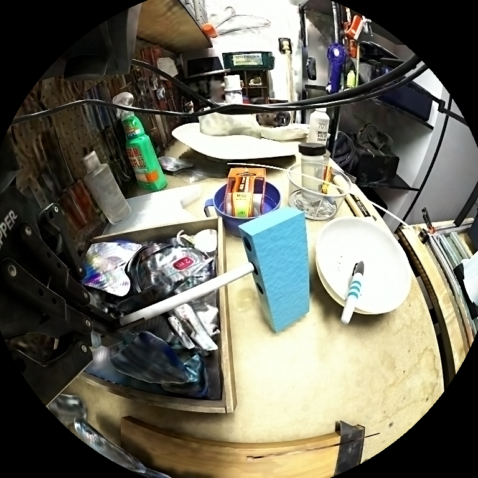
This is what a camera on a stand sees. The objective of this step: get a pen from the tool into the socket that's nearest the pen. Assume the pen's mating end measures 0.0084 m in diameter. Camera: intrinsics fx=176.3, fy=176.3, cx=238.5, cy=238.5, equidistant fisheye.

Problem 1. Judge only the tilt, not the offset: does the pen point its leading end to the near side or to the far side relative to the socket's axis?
Far side
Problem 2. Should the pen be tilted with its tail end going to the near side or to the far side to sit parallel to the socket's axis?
Far side
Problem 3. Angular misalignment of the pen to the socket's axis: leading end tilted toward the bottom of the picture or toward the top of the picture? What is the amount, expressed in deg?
0°
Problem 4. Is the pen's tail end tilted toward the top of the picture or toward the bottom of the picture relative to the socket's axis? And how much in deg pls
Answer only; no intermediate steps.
0°
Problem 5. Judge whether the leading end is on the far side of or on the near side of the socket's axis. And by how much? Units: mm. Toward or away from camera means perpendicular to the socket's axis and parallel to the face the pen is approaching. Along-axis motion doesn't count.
Hard to tell from this view: probably between 12 mm to the near side and 2 mm to the far side. I'd look again from closer, or from another side.
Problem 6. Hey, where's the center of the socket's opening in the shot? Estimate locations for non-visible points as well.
(254, 268)
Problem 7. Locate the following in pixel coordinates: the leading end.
(251, 266)
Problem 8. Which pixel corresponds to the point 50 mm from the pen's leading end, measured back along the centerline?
(193, 293)
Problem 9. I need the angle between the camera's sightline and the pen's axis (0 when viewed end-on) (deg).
69°
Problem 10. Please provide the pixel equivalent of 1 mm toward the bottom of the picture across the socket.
1.2
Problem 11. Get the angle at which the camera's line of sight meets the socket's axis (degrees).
76°
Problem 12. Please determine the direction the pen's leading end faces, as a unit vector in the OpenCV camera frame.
[0.86, -0.36, 0.35]
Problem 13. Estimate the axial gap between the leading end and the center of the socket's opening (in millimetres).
2 mm
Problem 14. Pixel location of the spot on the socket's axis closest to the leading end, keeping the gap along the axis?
(252, 269)
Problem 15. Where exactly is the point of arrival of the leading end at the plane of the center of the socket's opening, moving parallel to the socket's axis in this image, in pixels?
(253, 265)
